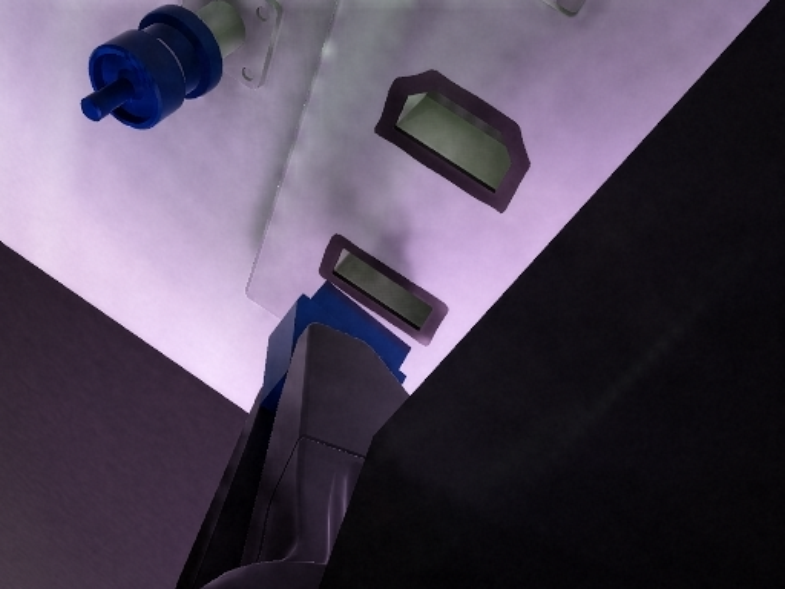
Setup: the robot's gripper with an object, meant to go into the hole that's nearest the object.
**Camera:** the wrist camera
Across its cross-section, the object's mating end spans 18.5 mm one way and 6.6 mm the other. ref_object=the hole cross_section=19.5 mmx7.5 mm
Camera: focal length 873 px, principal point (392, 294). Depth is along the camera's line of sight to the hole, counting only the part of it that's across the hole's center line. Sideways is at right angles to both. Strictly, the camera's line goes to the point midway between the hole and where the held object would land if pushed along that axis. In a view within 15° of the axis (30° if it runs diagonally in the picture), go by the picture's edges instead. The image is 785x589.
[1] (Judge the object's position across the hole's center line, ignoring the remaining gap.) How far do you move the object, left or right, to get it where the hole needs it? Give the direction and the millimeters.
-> 1.0 mm left

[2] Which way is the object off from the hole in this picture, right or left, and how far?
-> Right, 1.0 mm

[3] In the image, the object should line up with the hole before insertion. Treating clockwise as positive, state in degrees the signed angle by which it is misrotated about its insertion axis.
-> +9°

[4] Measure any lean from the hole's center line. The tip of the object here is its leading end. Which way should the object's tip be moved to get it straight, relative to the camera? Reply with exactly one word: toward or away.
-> toward

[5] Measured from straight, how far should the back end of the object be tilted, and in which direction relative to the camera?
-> 17°, away from the camera

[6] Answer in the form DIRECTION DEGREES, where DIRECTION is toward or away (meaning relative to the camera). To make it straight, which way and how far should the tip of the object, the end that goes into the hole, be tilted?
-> toward 17
